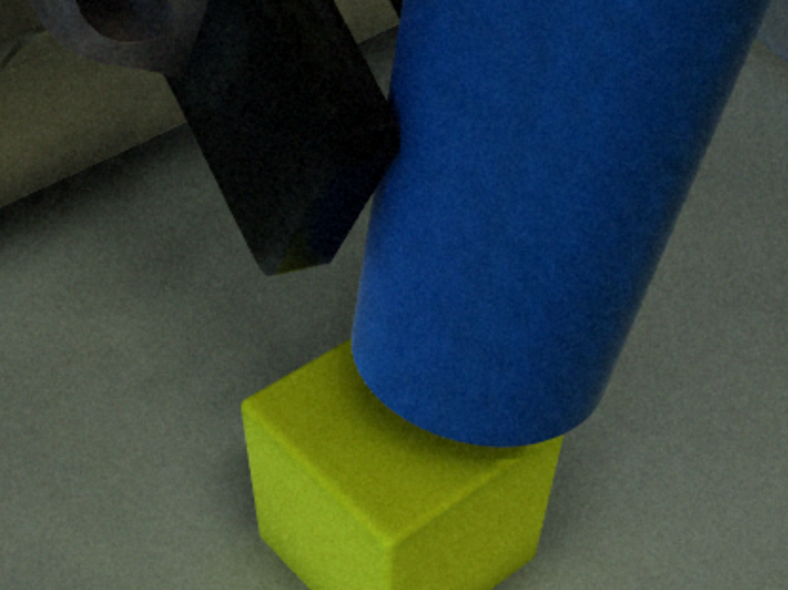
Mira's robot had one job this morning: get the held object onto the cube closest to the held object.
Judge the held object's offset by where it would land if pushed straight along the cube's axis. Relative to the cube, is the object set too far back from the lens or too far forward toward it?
Too far back from the lens, 5 mm.
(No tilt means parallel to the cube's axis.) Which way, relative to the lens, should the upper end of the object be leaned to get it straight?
Toward the lens
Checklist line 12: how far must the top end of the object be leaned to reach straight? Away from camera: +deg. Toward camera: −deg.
-4°
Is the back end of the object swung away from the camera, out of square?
Yes
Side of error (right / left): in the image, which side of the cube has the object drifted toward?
Right
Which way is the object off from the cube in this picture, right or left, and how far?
Right, 8 mm
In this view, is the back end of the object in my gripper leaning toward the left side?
No
